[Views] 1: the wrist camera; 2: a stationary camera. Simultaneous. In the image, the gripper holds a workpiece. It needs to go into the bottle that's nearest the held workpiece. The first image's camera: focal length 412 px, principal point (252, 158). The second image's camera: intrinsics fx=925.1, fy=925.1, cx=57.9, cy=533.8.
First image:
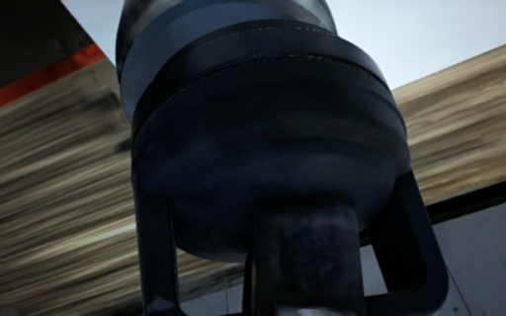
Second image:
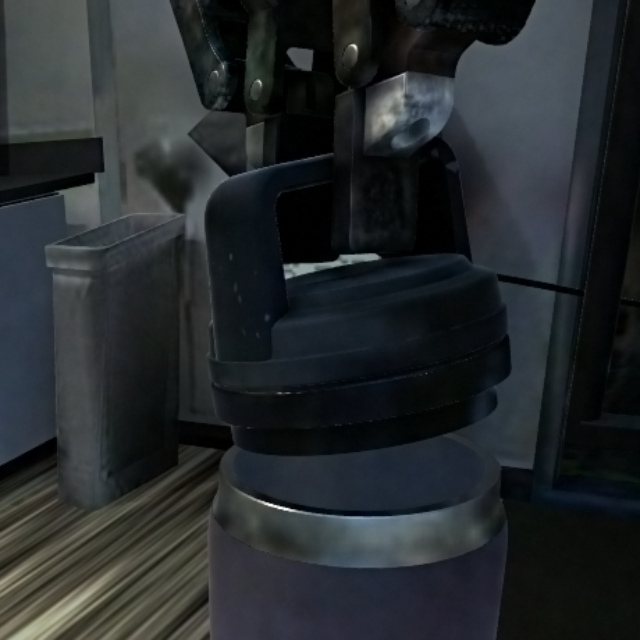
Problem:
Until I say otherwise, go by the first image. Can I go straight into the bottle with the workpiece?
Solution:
Not yet. Tilt the workpiece's tail end 10 deg closer to the camera, pivoting on its leading end. Move the workpiece 6.9 mm left and 5.4 mm farther from the camera. Then slide it straight in.
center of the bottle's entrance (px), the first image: (234, 98)
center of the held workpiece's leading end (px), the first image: (257, 111)
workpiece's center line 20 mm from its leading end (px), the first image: (268, 163)
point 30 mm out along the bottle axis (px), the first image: (243, 157)
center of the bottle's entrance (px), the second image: (354, 462)
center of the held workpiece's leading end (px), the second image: (359, 418)
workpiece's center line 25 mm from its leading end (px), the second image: (348, 328)
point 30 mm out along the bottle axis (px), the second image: (359, 361)
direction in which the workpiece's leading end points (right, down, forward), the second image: [0.21, 0.93, 0.29]
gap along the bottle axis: 16.3 mm
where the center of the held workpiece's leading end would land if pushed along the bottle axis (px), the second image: (356, 473)
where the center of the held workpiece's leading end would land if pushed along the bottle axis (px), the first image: (251, 82)
